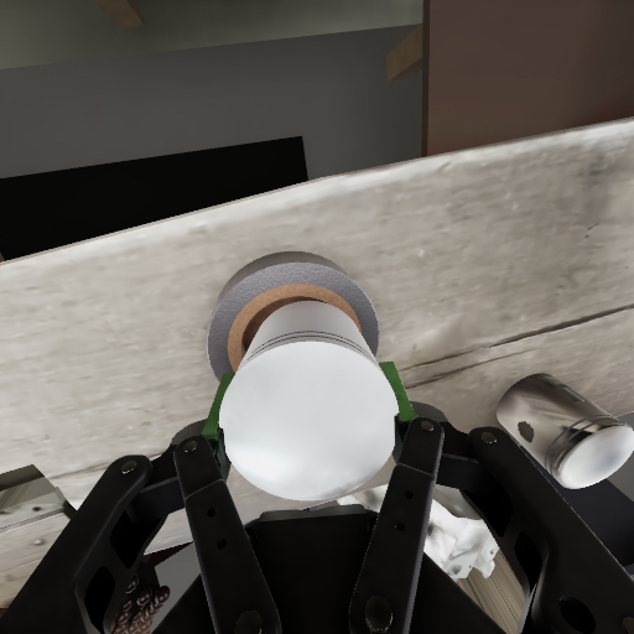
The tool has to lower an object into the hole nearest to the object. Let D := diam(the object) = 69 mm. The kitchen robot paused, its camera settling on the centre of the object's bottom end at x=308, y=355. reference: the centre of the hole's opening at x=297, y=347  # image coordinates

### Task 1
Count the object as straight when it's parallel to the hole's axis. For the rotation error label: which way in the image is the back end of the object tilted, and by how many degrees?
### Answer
Left, 6°
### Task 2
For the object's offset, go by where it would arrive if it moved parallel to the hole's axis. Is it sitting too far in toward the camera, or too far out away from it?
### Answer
Too far out away from it
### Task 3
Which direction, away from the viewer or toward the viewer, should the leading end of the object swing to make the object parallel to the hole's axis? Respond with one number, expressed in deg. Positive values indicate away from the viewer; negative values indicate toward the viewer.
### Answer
-12
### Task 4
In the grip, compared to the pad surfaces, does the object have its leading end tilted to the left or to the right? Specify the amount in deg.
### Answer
0°
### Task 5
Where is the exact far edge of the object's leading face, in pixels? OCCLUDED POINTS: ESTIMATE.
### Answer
x=320, y=404
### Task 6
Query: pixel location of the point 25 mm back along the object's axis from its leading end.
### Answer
x=309, y=372
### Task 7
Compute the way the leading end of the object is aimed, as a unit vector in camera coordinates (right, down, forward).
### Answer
[-0.03, -0.25, 0.97]
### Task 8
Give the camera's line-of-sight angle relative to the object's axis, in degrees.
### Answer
22
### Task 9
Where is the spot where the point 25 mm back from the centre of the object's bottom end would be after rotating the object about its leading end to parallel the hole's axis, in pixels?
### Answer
x=315, y=379
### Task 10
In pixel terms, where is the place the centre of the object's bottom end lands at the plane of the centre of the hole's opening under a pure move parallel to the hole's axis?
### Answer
x=306, y=347
